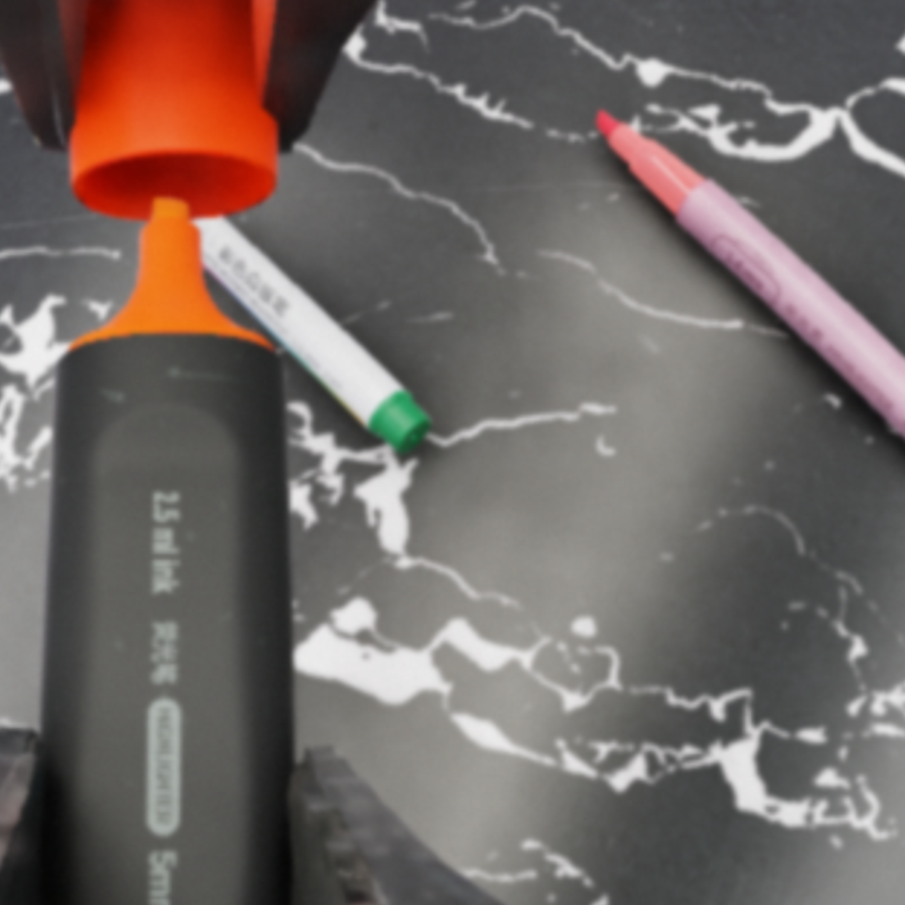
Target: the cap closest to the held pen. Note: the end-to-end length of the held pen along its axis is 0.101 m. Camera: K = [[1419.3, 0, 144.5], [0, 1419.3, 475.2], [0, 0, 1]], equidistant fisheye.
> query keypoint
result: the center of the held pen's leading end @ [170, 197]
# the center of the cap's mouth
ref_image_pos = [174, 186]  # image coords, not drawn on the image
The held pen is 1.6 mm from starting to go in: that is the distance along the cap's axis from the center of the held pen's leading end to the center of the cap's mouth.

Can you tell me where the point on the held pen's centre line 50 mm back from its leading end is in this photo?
[168, 544]
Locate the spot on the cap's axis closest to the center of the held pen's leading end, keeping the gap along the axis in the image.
[174, 197]
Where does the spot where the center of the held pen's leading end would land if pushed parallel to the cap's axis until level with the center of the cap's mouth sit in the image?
[170, 187]
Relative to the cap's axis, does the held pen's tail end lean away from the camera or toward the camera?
Toward
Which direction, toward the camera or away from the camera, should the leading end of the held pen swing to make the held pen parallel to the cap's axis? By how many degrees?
Toward, 7°
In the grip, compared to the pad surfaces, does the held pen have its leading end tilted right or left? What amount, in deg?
Right, 1°
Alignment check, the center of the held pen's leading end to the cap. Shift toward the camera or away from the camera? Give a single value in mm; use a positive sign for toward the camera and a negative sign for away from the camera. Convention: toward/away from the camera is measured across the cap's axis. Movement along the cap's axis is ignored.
0.1
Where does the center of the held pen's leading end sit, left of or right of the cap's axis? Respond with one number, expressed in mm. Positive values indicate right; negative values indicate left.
-0.5
